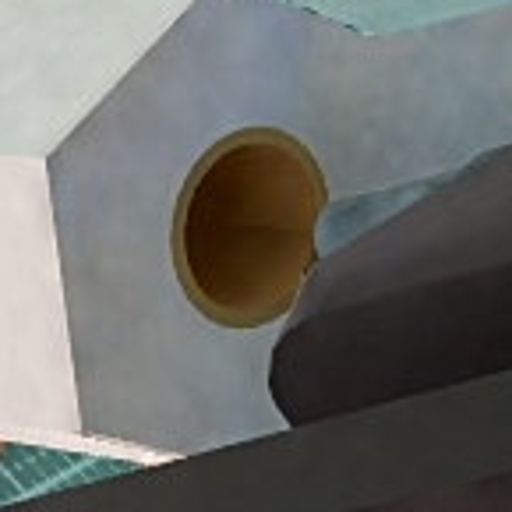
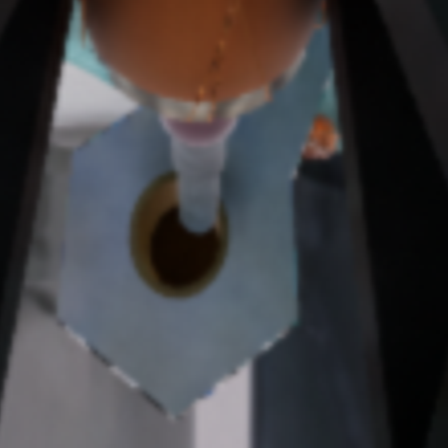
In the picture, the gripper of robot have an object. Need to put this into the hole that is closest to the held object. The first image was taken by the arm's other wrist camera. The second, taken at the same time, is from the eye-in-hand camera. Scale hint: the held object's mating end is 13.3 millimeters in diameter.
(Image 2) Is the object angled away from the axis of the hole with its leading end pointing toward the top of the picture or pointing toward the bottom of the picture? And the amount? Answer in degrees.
down, 19.9°

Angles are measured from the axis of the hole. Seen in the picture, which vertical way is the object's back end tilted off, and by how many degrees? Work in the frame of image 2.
Up, 19.9°

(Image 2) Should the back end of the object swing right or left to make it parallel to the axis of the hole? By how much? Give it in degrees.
left, 0.9°

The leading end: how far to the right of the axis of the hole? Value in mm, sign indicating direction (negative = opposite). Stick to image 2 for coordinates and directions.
3

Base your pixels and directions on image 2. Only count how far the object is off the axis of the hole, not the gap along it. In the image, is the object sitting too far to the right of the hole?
Yes

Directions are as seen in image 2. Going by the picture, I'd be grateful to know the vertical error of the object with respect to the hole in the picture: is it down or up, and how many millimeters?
Up, 2 mm

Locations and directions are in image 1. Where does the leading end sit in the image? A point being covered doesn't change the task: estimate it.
(330, 239)

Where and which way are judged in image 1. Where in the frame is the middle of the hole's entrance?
(252, 226)

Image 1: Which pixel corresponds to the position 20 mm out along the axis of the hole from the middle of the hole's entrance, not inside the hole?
(405, 236)

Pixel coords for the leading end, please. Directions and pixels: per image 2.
(198, 213)

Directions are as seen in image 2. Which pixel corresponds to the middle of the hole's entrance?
(179, 232)

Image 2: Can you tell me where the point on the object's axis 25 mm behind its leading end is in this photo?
(199, 127)

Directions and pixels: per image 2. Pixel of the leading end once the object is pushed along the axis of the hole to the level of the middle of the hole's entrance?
(198, 216)

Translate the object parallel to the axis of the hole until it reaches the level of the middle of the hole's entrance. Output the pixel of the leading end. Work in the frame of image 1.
(287, 236)

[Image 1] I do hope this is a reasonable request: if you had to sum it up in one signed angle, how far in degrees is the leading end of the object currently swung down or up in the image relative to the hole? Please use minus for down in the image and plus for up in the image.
-14.3°

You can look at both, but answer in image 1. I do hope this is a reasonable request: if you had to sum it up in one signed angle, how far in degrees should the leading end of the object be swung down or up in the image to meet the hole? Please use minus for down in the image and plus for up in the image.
+14.3°
